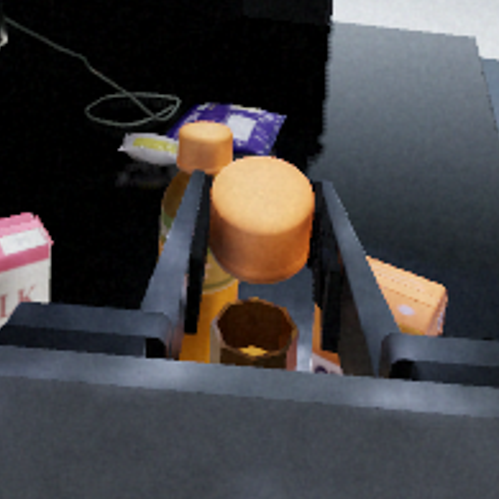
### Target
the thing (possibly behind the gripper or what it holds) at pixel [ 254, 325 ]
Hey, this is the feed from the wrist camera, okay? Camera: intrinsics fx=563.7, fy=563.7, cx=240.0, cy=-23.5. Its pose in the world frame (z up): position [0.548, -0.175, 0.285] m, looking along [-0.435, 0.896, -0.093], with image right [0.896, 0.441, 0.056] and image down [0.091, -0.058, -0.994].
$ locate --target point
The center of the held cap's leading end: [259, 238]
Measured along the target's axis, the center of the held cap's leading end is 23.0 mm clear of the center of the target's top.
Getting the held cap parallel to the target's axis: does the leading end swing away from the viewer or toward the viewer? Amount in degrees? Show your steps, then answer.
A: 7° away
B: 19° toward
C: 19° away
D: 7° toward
Leading end at [259, 238]
10 mm back along its center line: [261, 213]
If it were straight, that would be at [261, 206]
The difference has a component of 5.4 px toward the viewer
At about 1.68 px/mm, that's 5.4 / 1.68 = 3.2 mm
Its top leans asin(3.2 / 10) = 19° that way, so its leading end points away from the viewer
Answer: B
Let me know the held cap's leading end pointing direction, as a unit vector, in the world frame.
[-0.13, 0.29, -0.95]
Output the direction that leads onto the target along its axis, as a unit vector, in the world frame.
[0.00, 0.00, -1.00]
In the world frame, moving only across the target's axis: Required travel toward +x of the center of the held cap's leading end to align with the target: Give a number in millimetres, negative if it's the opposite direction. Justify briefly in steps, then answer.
Move to the right ≈ 0.2 mm, along [0.93, 0.38, 0.00]
Move away from the viewer ≈ -6.8 mm, along [-0.38, 0.93, 0.00]
x: 0.2 × 0.93 + -6.8 × -0.38 = 2.8 mm
Answer: +2.8
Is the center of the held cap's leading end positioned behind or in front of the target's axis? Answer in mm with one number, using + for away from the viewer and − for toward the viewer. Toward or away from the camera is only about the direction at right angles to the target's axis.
+6.8
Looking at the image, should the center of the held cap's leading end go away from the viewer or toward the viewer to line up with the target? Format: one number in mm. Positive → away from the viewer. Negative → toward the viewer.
-6.8
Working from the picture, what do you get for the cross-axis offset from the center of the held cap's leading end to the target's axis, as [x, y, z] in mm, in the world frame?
[2.8, -6.2, 0.0]
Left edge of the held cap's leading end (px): [208, 233]
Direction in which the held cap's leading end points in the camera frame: [-0.04, 0.91, 0.41]
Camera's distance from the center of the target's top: 19.5 cm
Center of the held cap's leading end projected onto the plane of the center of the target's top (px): [254, 309]
